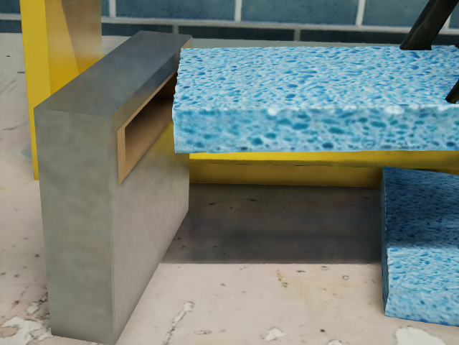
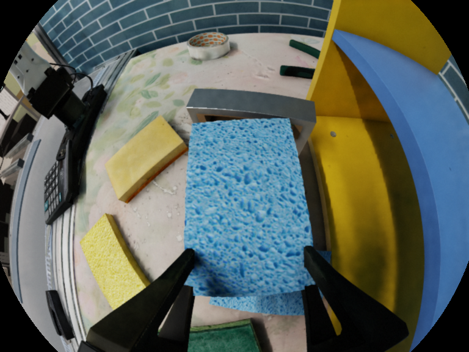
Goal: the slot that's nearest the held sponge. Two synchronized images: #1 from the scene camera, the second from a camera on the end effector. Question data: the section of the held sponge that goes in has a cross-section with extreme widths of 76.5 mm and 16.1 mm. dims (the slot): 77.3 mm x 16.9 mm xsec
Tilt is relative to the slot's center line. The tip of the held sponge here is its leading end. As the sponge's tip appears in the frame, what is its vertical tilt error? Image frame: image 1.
Tip tilted down

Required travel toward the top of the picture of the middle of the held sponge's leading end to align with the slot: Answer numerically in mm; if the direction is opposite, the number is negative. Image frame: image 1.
-7.7

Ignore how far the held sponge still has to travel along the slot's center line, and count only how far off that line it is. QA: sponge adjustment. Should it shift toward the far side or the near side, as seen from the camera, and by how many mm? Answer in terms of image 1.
Far side, 7.9 mm

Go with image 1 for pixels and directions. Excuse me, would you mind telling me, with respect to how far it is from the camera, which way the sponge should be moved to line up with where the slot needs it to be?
Farther from the camera

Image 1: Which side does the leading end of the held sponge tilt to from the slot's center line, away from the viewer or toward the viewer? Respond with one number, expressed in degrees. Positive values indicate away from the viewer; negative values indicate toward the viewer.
-12
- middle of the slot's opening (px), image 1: (157, 112)
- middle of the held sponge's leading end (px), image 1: (176, 94)
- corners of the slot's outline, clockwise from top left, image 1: (183, 64), (182, 101), (125, 172), (124, 127)
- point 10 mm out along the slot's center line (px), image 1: (182, 115)
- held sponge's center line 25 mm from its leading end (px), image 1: (242, 93)
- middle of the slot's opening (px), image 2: (248, 125)
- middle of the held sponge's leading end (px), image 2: (240, 125)
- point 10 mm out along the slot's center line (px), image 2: (246, 134)
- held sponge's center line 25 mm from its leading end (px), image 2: (242, 151)
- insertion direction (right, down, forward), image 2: [0.19, -0.92, 0.33]
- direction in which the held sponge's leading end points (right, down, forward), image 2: [-0.04, -0.92, 0.39]
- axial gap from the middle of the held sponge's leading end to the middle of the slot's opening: 8.6 mm
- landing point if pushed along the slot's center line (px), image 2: (242, 117)
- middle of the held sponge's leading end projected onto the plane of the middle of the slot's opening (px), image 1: (154, 91)

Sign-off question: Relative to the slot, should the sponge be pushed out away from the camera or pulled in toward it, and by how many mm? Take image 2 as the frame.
Out away from the camera, 9.2 mm

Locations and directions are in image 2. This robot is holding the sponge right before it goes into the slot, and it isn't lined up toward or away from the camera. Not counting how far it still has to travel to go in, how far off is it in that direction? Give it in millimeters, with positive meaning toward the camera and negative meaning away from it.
+9.2 mm
